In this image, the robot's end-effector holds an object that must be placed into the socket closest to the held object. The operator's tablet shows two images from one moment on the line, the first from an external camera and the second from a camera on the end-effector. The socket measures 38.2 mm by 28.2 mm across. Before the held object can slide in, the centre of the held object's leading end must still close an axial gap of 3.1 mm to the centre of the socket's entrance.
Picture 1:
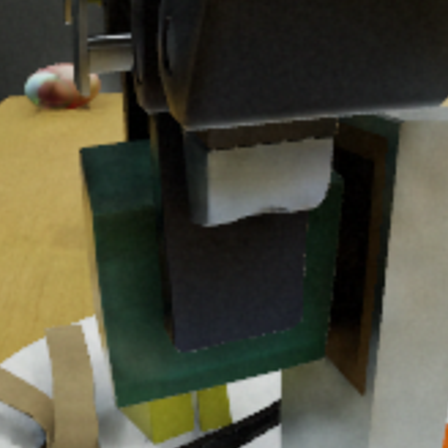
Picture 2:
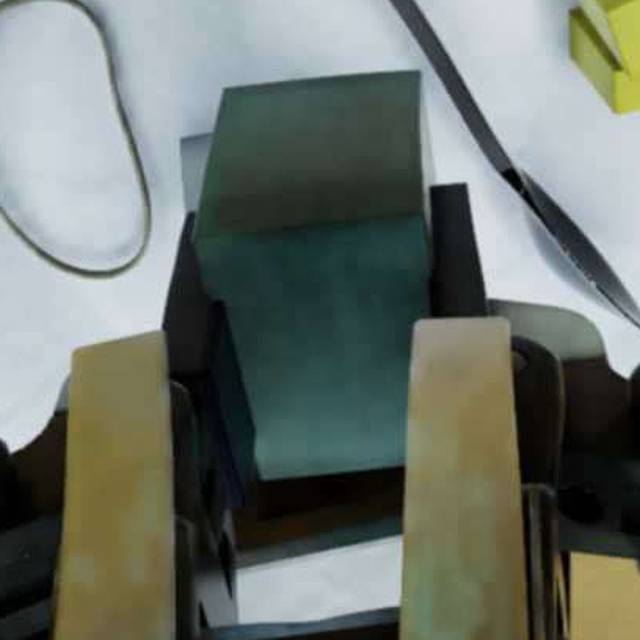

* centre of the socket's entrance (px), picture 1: (329, 243)
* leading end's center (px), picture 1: (306, 238)
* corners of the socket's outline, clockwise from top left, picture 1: (303, 128), (375, 163), (357, 369), (295, 302)
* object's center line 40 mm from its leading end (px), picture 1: (92, 274)
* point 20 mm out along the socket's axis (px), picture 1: (225, 256)
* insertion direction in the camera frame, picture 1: [0.86, -0.08, 0.50]
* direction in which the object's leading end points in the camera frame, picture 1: [0.86, -0.13, 0.49]
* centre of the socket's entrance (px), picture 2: (341, 406)
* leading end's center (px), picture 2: (362, 385)
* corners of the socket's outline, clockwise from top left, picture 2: (235, 342), (414, 307), (462, 479), (255, 522)
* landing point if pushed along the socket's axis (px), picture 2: (365, 401)
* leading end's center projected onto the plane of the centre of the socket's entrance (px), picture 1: (321, 237)
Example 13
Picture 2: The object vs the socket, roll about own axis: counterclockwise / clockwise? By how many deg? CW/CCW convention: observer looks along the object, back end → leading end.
clockwise, 9.5 degrees
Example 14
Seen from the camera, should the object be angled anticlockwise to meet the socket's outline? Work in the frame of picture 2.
Yes
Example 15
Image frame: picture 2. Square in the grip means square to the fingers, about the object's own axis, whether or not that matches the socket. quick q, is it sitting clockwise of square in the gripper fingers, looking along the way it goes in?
yes
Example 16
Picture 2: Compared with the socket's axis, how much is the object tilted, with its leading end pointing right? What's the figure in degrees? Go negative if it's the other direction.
0.8
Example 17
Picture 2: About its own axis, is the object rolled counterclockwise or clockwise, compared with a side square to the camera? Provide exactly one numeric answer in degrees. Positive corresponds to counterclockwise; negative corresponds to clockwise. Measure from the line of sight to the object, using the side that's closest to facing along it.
-8.8
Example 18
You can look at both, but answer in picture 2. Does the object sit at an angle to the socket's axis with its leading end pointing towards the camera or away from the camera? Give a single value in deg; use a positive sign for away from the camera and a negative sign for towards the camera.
-2.7
